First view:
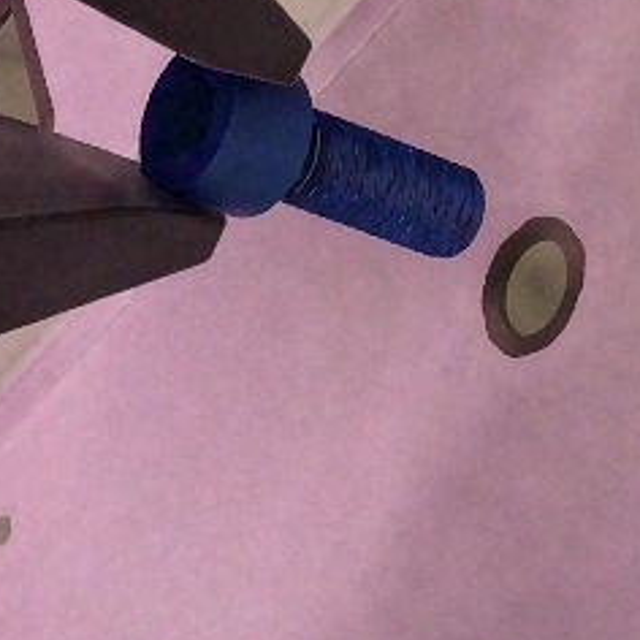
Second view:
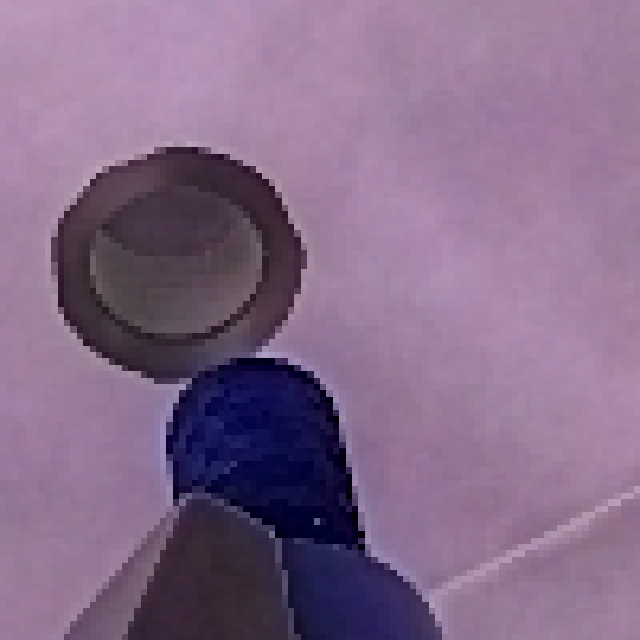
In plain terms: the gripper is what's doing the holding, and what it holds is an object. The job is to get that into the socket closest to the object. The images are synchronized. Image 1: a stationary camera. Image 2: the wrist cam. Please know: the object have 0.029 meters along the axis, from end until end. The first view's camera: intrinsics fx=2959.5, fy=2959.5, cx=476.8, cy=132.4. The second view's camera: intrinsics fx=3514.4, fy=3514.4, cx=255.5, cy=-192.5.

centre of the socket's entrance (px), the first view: (532, 286)
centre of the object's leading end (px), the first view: (453, 213)
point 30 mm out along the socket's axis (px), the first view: (262, 197)
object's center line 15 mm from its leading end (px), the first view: (316, 165)
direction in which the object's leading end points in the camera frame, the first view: [0.74, 0.28, 0.61]
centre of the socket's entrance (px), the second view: (177, 266)
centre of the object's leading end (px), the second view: (251, 427)
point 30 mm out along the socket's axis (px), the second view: (210, 587)
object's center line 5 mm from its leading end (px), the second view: (259, 481)
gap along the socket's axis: 1.2 cm
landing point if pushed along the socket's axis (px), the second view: (236, 311)
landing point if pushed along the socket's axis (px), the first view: (554, 248)
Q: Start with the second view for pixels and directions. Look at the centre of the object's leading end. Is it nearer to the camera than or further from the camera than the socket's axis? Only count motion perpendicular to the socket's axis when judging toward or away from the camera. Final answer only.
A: further
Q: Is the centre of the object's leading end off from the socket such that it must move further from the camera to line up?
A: no
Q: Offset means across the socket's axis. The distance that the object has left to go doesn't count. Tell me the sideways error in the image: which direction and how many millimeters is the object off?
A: Right, 3 mm
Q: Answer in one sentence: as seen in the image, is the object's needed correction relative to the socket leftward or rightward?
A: Its needed correction is leftward.
